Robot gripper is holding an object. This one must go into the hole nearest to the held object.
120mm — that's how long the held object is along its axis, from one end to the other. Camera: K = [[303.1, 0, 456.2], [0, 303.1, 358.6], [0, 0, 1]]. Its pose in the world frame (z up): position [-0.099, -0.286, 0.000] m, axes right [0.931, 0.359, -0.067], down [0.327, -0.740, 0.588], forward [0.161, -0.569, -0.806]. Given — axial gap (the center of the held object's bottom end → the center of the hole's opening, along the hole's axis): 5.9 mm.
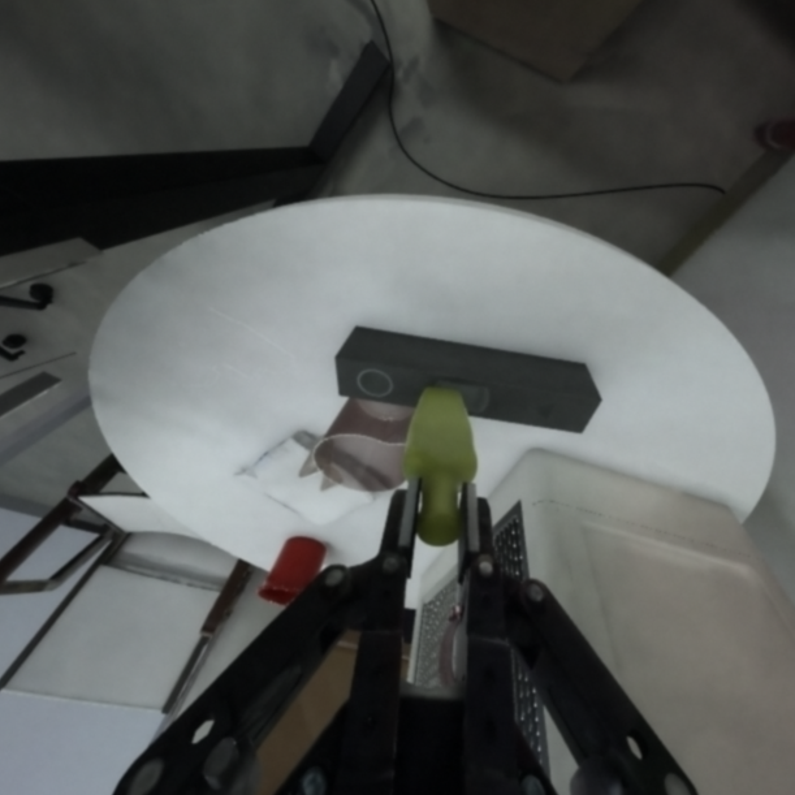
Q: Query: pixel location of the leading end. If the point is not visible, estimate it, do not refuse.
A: (441, 400)

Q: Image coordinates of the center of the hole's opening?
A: (460, 396)

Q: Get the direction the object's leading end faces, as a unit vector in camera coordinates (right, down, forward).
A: [-0.04, -0.36, 0.93]

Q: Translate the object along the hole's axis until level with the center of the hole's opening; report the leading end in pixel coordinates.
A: (441, 395)

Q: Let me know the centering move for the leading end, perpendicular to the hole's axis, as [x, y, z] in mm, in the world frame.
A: [14.9, 5.1, 0.0]

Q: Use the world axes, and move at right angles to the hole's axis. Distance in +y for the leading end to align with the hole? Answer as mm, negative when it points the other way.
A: +5.1

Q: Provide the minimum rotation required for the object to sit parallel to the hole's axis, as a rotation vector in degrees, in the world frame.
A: [16, -1, 0]

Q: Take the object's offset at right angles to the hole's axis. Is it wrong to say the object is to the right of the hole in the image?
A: Yes

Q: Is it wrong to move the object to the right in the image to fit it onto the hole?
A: No

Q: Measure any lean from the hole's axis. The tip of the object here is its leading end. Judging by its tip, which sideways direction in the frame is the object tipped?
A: Left

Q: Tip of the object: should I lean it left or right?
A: Right.

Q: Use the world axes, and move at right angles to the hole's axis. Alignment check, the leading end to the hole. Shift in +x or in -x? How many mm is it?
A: +x, 14.9 mm

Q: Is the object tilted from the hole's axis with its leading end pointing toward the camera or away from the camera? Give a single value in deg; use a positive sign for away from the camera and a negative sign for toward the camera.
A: +16

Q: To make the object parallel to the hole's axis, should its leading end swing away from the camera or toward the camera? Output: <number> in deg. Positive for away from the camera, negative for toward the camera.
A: -16
